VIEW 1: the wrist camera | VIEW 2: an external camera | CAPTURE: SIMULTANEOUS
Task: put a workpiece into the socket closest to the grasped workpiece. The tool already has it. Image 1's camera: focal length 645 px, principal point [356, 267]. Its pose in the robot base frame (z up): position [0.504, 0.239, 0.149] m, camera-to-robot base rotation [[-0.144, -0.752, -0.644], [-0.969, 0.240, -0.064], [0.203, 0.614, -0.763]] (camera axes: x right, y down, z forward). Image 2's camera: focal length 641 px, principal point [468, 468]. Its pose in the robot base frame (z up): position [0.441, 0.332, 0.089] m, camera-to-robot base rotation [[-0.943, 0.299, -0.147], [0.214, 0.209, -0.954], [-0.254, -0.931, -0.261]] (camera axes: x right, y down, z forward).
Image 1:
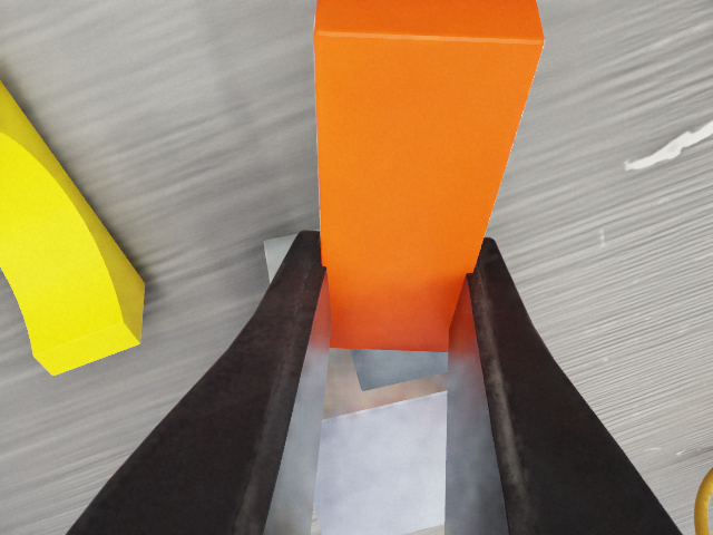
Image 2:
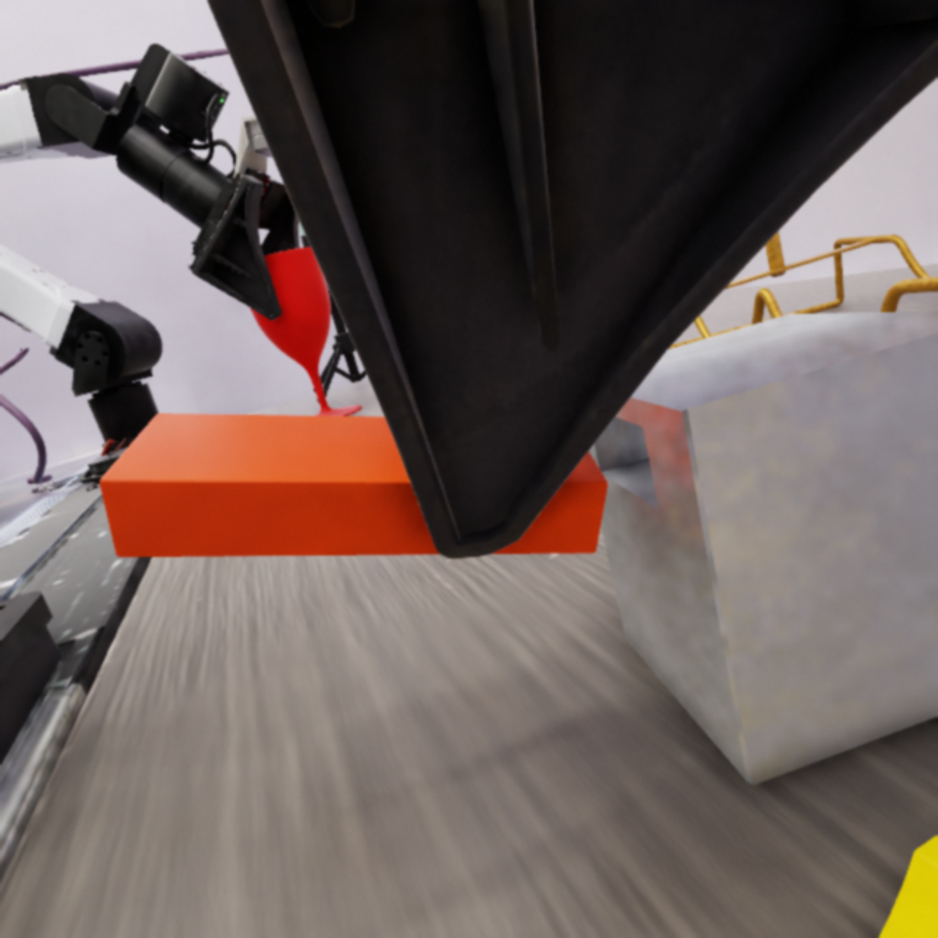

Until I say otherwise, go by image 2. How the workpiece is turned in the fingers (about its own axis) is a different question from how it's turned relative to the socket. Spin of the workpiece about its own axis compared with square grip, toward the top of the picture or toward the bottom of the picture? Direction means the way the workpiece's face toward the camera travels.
Up

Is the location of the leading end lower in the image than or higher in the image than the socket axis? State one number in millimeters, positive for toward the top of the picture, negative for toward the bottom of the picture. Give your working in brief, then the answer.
Leading end at [582, 481], socket at [619, 452]
Gap along the axis ≈ 9.6 mm
Pushed straight in, it lands at [632, 466]
Its miss has a component of 16.7 px toward the bottom of the picture
Scale that way ≈ 5.4 px/mm
Offset = 16.7 / 5.4 = 3.1 mm
=> -3.1

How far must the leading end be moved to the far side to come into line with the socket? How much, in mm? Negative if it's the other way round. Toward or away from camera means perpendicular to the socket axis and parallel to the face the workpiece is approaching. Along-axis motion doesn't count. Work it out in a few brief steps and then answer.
Image 2: leading end at [582, 481], socket at [619, 452]
Image 1: leading end at [386, 322], socket at [414, 352]
Let g be the gap along the axis, d the offset away from image 2's camera, and s the offset downward in image 2
s ≈ 3.1 mm
In image 2 it looks 7.6 mm out along the axis: 0.95 g + 0.32 d = 7.6
In image 1 it looks -5.5 mm across the axis (right is positive): 0.85 d - 0.52 s = -5.5
Solving: g = 9.5 mm, d = -4.6 mm
=> +4.6

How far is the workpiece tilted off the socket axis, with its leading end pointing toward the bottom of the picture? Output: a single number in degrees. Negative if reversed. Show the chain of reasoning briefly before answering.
Leading end at [582, 481]
50 mm back along its center line: [299, 480]
If it were straight, that would be at [312, 566]
The difference has a component of 85.2 px toward the top of the picture
At about 5.81 px/mm, that's 85.2 / 5.81 = 14.7 mm
Its rear end leans asin(14.7 / 50) = 17° that way, so its leading end points toward the bottom of the picture
=> +17

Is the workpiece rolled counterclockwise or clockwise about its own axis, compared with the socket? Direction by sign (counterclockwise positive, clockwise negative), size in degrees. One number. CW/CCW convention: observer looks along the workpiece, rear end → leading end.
-14

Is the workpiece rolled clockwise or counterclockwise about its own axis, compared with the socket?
Clockwise

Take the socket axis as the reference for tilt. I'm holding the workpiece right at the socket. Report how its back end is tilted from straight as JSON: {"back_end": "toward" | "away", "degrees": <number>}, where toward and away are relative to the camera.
{"back_end": "toward", "degrees": 2}
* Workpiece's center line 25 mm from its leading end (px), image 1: [395, 254]
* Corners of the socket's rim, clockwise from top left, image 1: [347, 342], [461, 316], [484, 363], [361, 391]
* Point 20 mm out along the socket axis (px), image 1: [409, 285]
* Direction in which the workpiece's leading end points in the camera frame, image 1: [-0.02, 0.56, 0.83]
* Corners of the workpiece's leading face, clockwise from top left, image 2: [570, 418], [609, 482], [597, 554], [562, 480]
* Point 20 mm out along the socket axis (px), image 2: [519, 483]
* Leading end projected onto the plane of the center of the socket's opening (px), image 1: [389, 352]
